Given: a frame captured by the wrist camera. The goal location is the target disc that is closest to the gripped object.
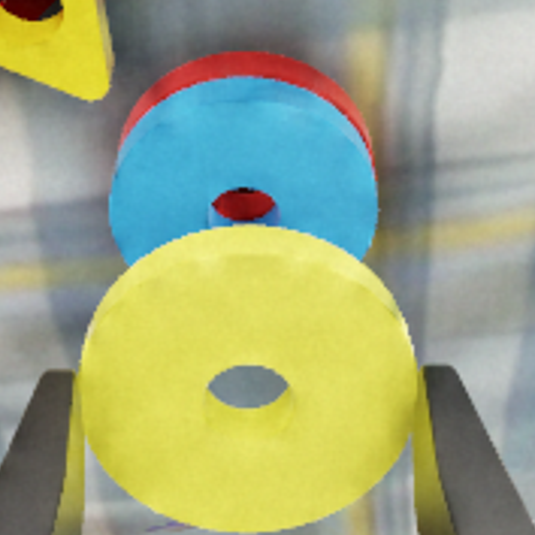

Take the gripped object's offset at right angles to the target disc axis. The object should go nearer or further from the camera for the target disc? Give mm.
Further, 2.9 mm.
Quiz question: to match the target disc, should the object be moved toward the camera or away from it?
Away from it
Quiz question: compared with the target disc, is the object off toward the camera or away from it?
Toward it
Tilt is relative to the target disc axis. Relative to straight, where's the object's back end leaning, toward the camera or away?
It's leaning toward the camera.
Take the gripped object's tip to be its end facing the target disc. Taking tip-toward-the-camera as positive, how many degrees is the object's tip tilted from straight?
-11 degrees
